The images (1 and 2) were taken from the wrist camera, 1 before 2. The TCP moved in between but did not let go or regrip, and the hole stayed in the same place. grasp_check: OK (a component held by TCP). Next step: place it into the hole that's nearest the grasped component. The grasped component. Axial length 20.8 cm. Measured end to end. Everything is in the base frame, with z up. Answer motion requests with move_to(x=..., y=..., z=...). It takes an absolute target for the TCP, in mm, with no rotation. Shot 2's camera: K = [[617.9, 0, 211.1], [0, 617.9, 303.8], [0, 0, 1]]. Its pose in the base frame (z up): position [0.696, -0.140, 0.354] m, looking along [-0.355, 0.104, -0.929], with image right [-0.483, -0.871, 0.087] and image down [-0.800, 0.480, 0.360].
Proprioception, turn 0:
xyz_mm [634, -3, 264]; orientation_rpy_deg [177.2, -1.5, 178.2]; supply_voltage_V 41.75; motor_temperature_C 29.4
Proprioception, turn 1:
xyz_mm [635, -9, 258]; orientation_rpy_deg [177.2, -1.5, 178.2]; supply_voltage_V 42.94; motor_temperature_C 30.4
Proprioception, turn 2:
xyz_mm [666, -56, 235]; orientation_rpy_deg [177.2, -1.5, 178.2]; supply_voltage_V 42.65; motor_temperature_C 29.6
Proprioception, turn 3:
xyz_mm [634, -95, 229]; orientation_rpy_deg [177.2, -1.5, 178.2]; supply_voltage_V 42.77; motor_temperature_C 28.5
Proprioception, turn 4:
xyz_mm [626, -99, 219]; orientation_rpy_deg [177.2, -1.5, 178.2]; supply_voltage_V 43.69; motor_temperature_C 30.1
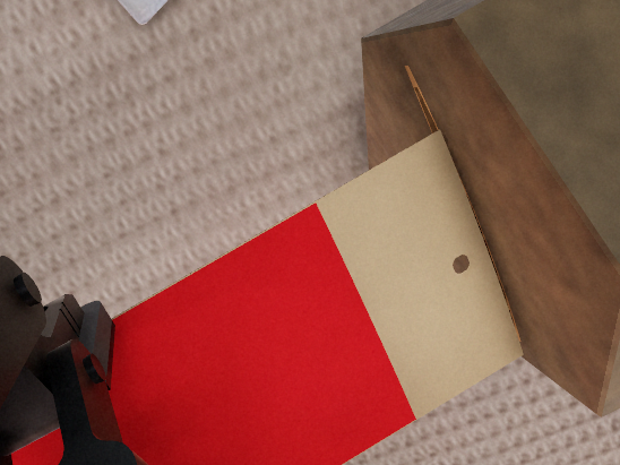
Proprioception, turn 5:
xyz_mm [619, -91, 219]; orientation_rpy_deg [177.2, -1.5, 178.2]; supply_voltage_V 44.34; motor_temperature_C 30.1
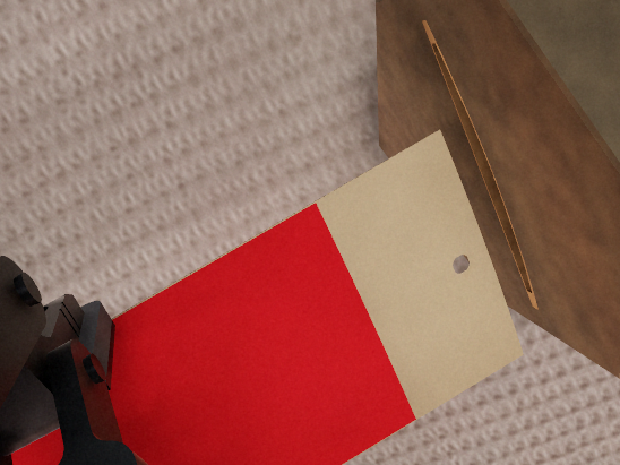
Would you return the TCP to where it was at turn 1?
move_to(x=635, y=-9, z=258)

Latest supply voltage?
44.34 V
